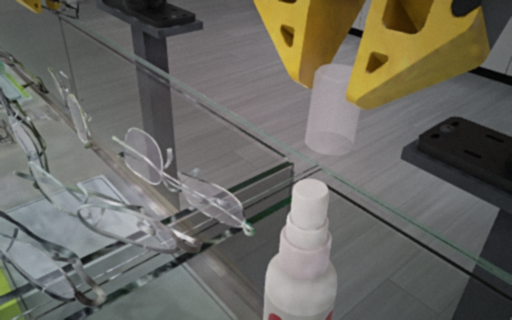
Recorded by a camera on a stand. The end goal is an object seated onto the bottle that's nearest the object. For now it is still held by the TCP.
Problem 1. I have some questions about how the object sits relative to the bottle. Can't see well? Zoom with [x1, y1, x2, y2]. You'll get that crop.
[240, 50, 430, 240]
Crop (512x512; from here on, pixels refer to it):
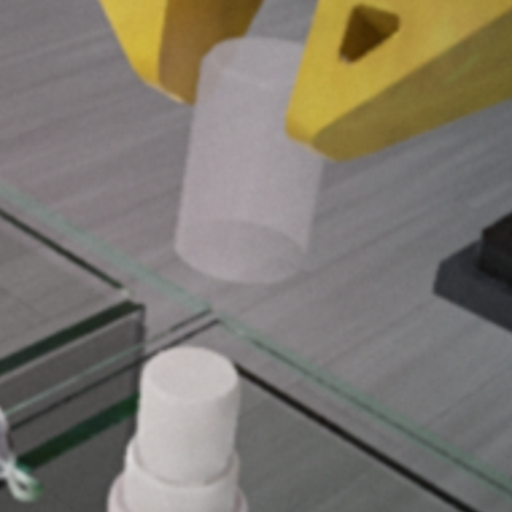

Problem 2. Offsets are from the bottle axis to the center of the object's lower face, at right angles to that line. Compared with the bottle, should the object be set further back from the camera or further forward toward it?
Further forward

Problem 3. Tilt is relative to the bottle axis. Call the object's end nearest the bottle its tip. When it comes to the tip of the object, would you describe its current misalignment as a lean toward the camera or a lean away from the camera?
Toward

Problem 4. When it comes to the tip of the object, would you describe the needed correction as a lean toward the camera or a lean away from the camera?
Away

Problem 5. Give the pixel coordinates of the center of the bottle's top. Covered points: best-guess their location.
(192, 372)

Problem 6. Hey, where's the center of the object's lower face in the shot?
(239, 250)

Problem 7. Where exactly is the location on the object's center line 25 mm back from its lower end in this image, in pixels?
(272, 58)

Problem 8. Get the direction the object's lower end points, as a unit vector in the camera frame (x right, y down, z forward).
[-0.06, 0.85, 0.52]

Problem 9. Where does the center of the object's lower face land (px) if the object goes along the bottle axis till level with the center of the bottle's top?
(226, 346)
